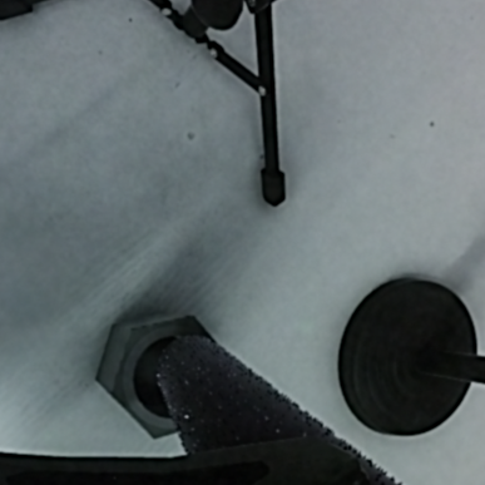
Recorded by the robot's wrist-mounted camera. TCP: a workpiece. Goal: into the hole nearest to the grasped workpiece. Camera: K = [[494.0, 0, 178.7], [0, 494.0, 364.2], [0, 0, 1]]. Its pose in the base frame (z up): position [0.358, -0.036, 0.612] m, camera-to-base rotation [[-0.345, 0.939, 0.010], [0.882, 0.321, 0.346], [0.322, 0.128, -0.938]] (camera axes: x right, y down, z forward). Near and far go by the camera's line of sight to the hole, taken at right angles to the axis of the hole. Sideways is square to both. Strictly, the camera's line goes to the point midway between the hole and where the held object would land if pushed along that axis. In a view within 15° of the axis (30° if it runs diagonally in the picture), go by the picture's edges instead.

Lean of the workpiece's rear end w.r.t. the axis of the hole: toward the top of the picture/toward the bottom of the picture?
down

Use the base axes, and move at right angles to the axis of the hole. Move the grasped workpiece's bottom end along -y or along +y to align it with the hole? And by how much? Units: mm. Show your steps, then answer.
Move toward the bottom of the picture ≈ 7.4 mm, along [1.00, -0.07, 0.00]
Move to the far side ≈ -5.5 mm, along [0.07, 1.00, 0.00]
y: 7.4 × -0.07 + -5.5 × 1.0 = -6.0 mm
Answer: -y, 6.0 mm

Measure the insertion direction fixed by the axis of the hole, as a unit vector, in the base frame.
[0.00, 0.00, -1.00]

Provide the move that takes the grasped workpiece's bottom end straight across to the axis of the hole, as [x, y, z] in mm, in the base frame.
[7.1, -6.0, 0.0]

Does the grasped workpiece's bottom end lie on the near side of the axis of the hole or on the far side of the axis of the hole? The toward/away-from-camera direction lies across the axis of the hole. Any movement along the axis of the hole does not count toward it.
far side

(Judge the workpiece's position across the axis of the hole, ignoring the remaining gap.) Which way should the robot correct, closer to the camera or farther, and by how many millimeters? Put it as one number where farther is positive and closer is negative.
-5.5 mm

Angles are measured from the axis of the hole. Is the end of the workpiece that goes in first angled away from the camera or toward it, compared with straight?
away

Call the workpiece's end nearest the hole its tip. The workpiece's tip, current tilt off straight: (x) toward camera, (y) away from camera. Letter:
y

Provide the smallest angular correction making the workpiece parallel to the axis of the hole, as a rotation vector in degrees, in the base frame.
[-6, -9, 0]
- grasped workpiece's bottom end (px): [191, 369]
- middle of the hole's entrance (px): [174, 377]
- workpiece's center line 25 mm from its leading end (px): [201, 382]
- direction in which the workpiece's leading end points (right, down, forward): [-0.16, -0.24, 0.96]
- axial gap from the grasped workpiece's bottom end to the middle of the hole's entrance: 3.3 mm
